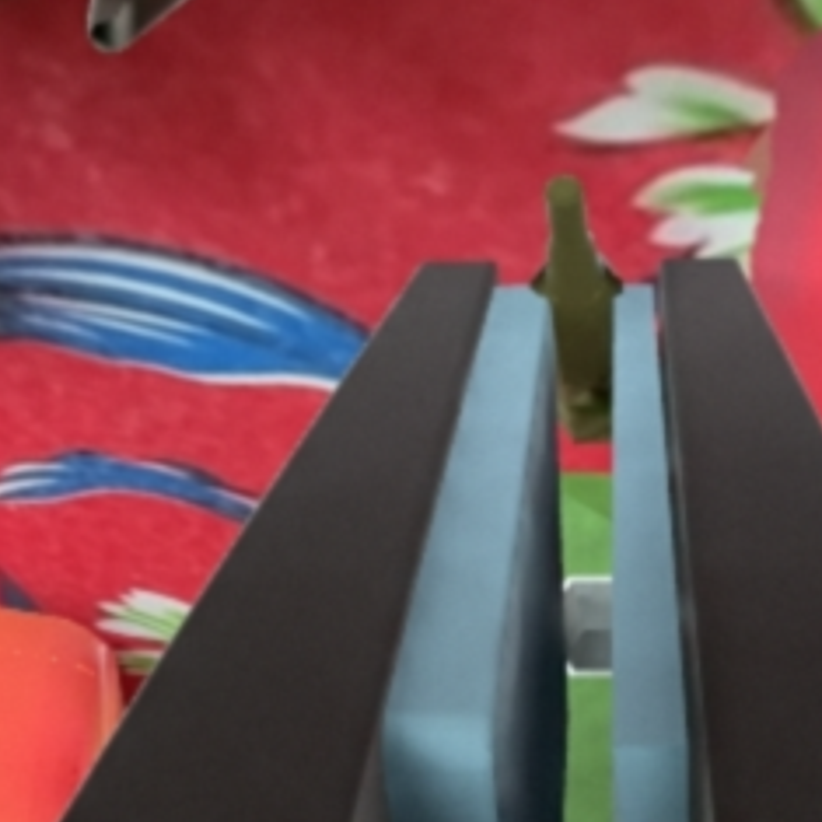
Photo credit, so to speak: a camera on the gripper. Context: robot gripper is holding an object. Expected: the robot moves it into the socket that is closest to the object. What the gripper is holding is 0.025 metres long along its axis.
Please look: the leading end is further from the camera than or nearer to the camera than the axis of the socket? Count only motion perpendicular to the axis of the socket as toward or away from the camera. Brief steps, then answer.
Leading end at (593, 419), socket at (604, 625)
Gap along the axis ≈ 33.5 mm
Pushed straight in, it lands at (617, 585)
Its miss has a component of 37.0 px further from the camera
Scale that way ≈ 11.17 px/mm
Offset = 37.0 / 11.17 = 3.3 mm
Answer: Further

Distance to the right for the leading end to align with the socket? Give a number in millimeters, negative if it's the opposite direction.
-1.7

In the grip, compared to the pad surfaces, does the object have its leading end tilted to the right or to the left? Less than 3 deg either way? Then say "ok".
ok
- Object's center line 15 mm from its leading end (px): (577, 297)
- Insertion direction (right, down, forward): [0.04, 0.43, 0.90]
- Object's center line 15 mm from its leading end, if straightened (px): (576, 295)
